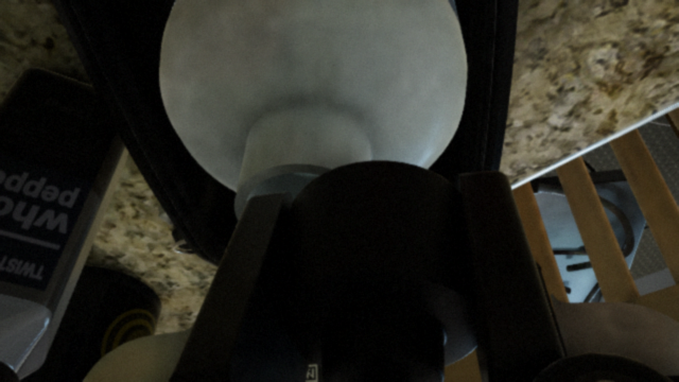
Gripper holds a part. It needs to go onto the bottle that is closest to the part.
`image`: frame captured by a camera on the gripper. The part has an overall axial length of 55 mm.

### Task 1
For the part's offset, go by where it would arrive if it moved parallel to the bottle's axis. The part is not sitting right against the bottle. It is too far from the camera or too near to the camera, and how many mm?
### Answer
Too near to the camera, by 7.1 mm.
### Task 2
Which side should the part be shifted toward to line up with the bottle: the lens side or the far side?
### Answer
the far side
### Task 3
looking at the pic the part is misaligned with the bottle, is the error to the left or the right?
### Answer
to the right
